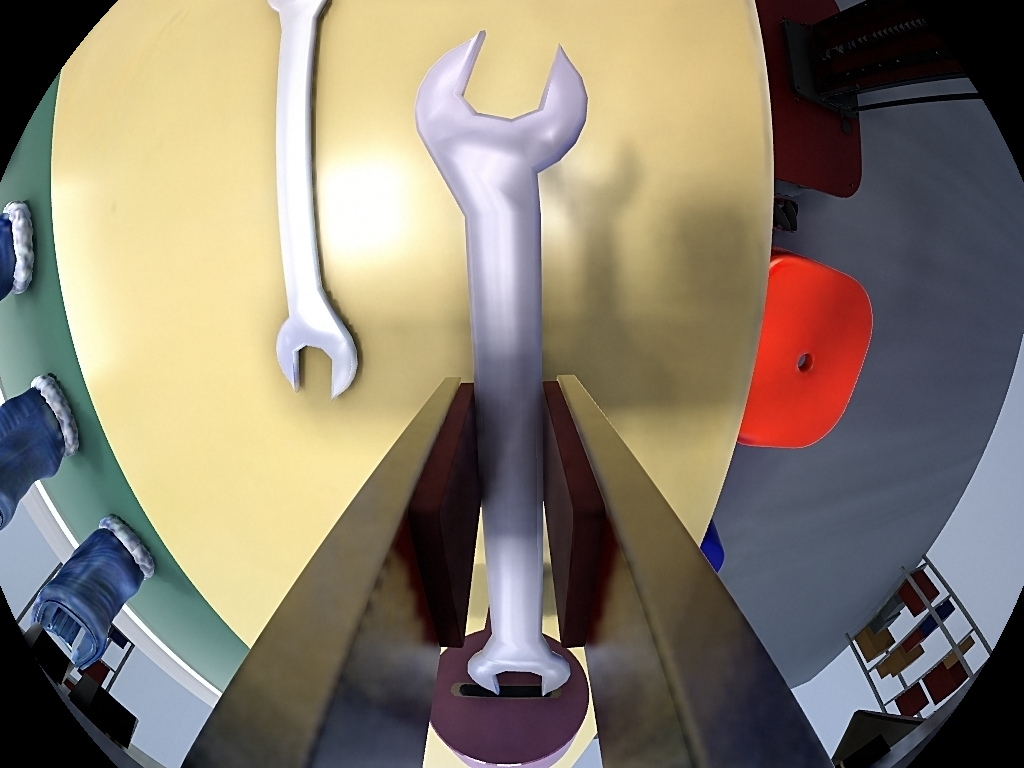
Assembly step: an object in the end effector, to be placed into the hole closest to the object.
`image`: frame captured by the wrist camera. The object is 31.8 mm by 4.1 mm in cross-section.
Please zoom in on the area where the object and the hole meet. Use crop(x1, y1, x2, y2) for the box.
crop(340, 438, 670, 768)
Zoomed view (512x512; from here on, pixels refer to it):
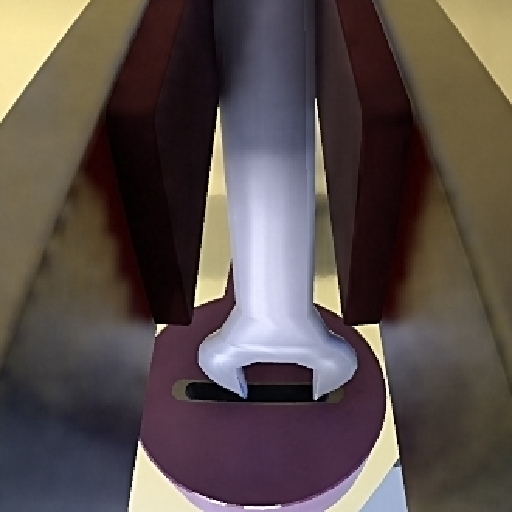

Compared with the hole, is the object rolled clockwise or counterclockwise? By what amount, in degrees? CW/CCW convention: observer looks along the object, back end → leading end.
Clockwise, 3°

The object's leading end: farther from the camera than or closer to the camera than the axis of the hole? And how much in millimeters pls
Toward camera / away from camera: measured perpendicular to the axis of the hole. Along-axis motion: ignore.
Closer, 2.1 mm

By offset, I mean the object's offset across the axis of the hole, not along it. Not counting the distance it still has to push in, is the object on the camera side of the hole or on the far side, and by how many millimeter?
On the camera side, 2.1 mm.

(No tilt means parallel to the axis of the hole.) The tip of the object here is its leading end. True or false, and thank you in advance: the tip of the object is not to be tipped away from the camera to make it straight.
False

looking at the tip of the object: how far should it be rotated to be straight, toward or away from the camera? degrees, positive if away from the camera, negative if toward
+6°

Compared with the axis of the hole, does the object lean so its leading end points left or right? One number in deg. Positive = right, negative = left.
-1

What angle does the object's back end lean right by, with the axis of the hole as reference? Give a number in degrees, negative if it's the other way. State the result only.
1
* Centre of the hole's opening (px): (257, 393)
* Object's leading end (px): (279, 395)
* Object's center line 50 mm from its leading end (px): (275, 268)
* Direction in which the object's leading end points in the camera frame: [0.03, 0.95, 0.31]
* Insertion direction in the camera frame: [0.03, 0.91, 0.41]
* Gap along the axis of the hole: 3.5 mm
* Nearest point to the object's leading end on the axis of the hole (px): (256, 388)
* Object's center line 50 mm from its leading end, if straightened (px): (274, 295)
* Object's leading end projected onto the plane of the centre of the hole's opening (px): (279, 399)
